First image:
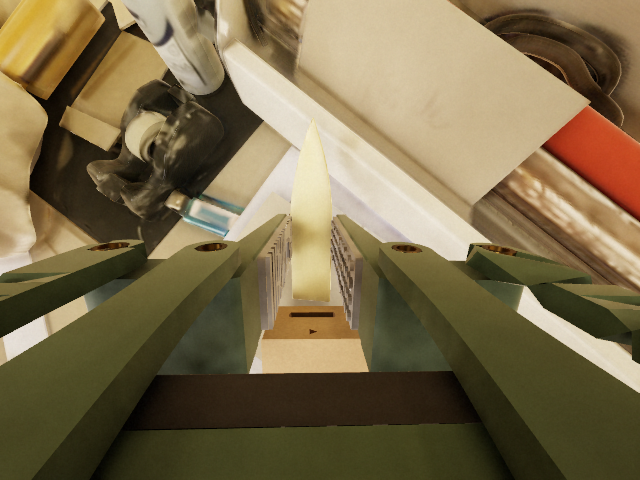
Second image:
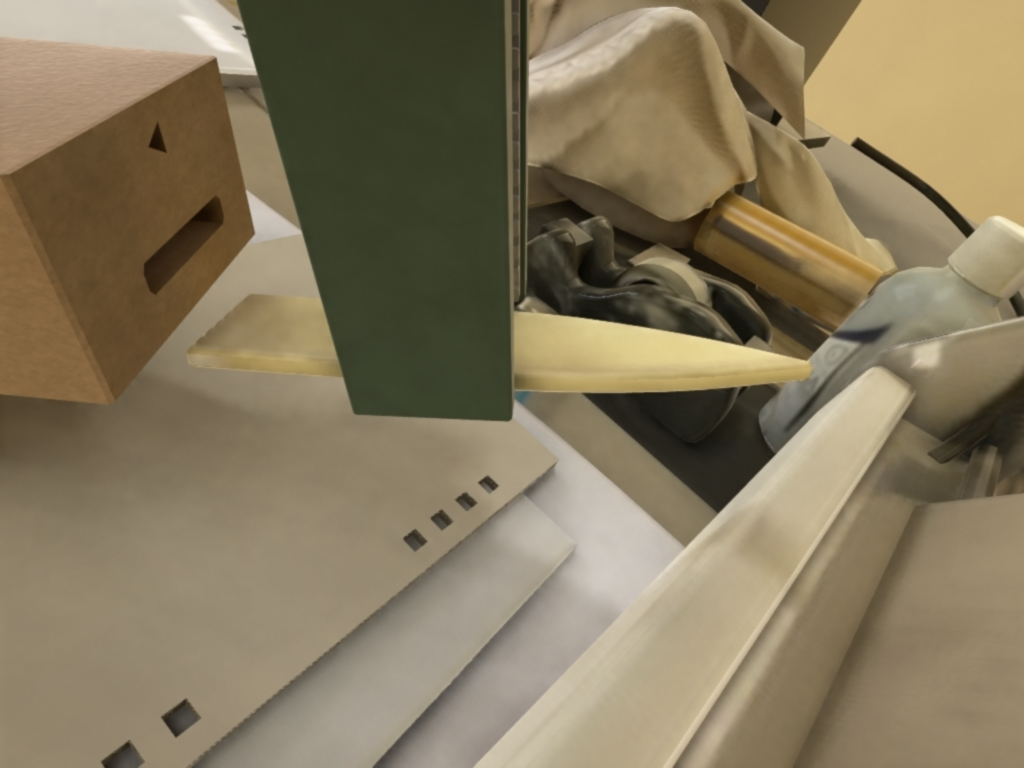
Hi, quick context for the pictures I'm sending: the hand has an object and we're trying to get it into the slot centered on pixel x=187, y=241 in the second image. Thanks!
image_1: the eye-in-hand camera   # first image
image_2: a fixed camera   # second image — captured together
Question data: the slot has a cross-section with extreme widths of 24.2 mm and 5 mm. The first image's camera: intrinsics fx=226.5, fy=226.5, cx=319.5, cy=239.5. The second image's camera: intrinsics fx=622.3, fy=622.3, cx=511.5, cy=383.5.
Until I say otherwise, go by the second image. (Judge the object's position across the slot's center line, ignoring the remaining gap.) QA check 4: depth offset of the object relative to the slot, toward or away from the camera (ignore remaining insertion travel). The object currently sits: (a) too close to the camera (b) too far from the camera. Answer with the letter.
b
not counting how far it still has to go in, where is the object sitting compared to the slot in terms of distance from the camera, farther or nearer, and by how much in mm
farther, 9.8 mm
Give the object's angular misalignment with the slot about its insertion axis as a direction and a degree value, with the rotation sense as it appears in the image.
clockwise 9 deg
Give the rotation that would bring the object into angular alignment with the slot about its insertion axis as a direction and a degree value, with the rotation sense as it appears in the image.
anticlockwise 9 deg
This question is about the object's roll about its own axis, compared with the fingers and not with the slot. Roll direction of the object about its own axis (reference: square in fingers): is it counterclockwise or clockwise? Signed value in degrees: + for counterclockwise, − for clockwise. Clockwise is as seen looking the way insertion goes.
-10
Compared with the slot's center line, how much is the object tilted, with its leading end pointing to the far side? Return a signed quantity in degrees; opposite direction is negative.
1
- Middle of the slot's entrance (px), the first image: (312, 314)
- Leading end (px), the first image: (311, 299)
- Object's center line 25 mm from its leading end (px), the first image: (311, 259)
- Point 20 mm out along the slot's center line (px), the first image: (312, 278)
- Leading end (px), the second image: (219, 327)
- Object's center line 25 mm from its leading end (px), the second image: (365, 337)
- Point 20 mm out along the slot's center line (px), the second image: (319, 253)
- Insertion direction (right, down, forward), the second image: [-1.00, -0.09, 0.01]
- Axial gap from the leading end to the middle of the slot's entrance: 0.5 mm
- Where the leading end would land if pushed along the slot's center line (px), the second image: (216, 326)
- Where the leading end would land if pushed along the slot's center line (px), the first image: (311, 300)
